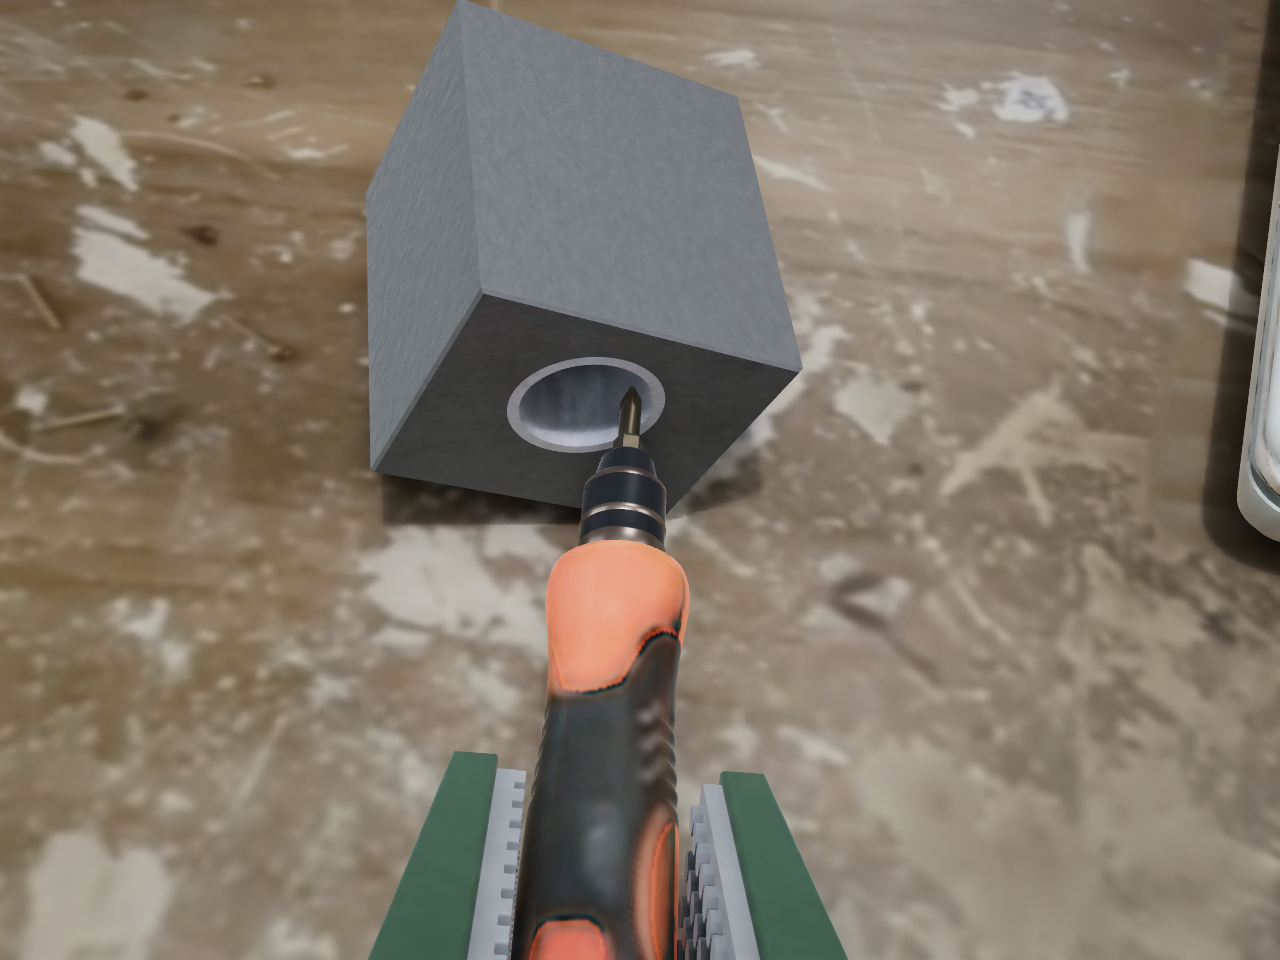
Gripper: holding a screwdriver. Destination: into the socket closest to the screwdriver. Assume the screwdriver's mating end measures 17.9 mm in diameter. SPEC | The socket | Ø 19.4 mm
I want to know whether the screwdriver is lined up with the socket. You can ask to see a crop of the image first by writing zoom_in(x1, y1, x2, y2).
zoom_in(280, 110, 930, 760)
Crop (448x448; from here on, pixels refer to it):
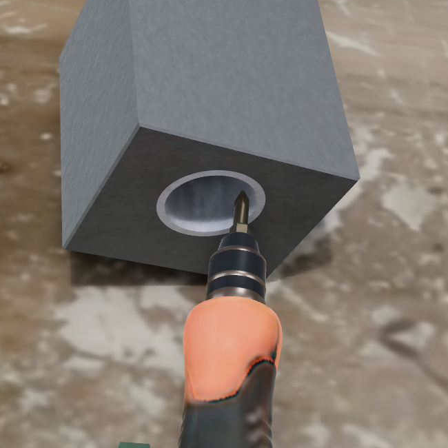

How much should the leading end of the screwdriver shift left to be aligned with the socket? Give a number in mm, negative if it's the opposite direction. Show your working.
Leading end at (242, 191), socket at (211, 204)
Gap along the axis ≈ 0.4 mm
Pushed straight in, it lands at (242, 190)
Its miss has a component of 33.0 px right
Scale that way ≈ 4.86 px/mm
Offset = 33.0 / 4.86 = 6.8 mm
Answer: 6.8

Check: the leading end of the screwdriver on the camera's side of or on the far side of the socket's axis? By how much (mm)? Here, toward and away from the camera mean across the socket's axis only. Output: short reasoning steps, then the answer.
Leading end at (242, 191), socket at (211, 204)
Gap along the axis ≈ 0.4 mm
Pushed straight in, it lands at (242, 190)
Its miss has a component of 10.3 px towards the camera
Scale that way ≈ 2.91 px/mm
Offset = 10.3 / 2.91 = 3.5 mm
Answer: camera's side, 3.5 mm

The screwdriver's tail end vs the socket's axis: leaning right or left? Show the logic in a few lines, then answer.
Leading end at (242, 191)
50 mm back along its center line: (227, 412)
If it were straight, that would be at (277, 418)
The difference has a component of 47.8 px left
At about 5.78 px/mm, that's 47.8 / 5.78 = 8.3 mm
Its tail end leans asin(8.3 / 50) = 10° that way, so its leading end points right
Answer: left

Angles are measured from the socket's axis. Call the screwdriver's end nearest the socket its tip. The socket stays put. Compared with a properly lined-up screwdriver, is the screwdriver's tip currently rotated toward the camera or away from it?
The tip is rotated 4° away from the camera.

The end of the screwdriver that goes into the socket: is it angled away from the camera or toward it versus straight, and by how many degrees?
Away from the camera, 4°
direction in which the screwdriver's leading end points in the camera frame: [0.05, -0.80, 0.60]
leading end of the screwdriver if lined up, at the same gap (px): (211, 206)
